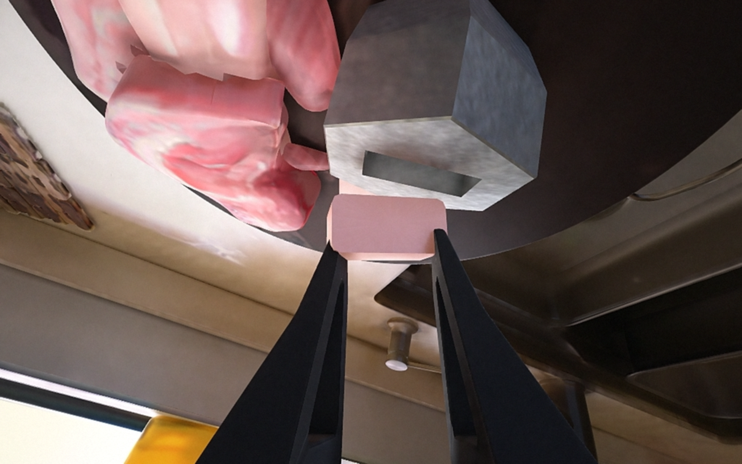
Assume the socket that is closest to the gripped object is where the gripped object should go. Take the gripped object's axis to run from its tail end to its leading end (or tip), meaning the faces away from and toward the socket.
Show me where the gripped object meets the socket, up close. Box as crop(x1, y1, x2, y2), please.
crop(290, 90, 590, 390)
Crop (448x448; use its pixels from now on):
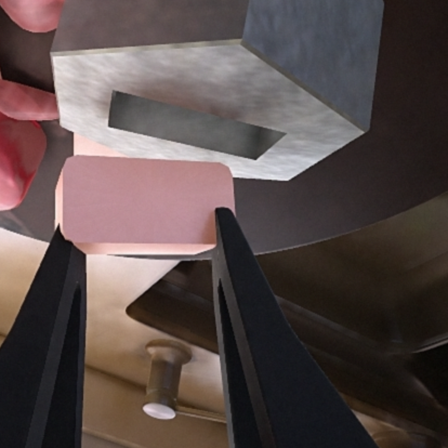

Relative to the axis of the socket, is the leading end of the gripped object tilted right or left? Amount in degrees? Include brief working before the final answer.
Leading end at (139, 171)
10 mm back along its center line: (140, 211)
If it were straight, that would be at (130, 210)
The difference has a component of 9.9 px right
At about 4.2 px/mm, that's 9.9 / 4.2 = 2.4 mm
Its tail end leans asin(2.4 / 10) = 14° that way, so its leading end points left
=> Left, 14°

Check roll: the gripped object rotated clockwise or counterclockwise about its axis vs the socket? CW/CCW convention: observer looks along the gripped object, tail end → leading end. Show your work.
Across its leading end, its midline runs from (60, 168) to (212, 174)
Matched to the socket, that would run from (60, 171) to (215, 171)
So it's rolled about 8° clockwise
=> Clockwise

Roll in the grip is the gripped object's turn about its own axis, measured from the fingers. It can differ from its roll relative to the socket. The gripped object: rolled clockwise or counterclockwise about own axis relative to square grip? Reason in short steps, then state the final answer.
Across its leading end, its midline runs from (60, 168) to (212, 174)
Square in the fingers, that would run from (62, 174) to (218, 168)
So it's rolled about 17° clockwise
=> Clockwise

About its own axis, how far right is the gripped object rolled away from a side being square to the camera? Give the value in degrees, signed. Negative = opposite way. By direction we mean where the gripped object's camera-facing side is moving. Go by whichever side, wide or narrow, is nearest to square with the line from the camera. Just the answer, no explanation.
15

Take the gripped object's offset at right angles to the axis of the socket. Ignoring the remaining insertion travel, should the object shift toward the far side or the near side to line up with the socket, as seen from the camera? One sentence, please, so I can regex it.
It should shift toward the near side.
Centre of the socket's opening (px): (189, 129)
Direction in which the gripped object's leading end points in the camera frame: [-0.02, -0.98, 0.20]
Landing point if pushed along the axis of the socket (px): (149, 125)
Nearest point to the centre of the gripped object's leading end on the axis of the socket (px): (180, 176)
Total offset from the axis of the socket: 10.2 mm
